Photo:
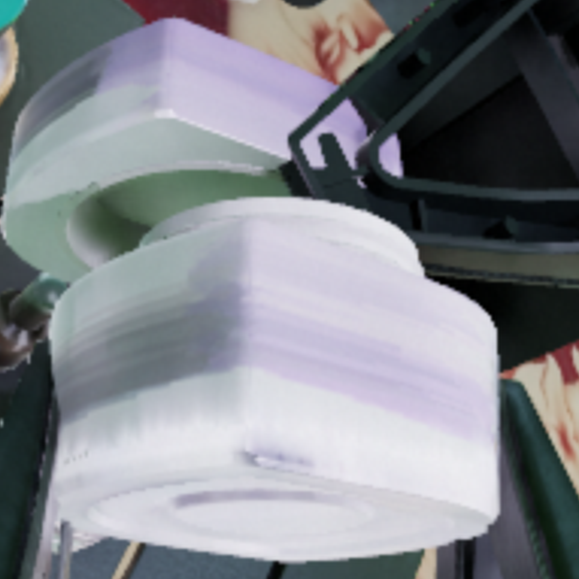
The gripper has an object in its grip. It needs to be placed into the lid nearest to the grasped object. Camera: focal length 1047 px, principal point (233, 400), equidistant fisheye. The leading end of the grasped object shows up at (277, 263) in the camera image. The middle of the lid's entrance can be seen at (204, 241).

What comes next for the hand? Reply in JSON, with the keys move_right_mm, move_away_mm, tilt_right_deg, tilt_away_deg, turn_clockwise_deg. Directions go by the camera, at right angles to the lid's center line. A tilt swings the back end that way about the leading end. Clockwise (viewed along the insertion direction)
{"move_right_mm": -9.6, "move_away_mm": 8.3, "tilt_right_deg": 1, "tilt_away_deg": -1, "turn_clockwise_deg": 0}
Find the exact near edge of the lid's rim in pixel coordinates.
(200, 170)
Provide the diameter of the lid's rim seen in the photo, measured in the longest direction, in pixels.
278 px
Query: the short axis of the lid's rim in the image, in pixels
126 px
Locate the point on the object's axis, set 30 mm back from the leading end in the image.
(272, 497)
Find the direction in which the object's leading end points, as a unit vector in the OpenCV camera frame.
[0.03, -0.95, 0.30]
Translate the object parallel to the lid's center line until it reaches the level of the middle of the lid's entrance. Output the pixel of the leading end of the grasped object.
(277, 213)
